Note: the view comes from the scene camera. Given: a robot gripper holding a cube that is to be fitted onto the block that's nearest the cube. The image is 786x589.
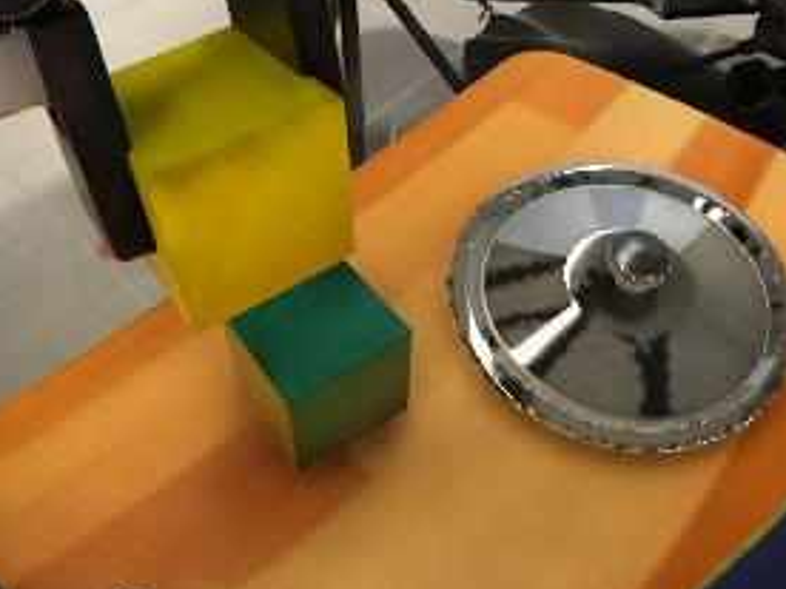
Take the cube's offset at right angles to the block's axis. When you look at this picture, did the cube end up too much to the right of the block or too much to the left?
left
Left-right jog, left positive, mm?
-12 mm
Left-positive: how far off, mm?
12 mm
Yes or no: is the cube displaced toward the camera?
Yes
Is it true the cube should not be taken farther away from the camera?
No
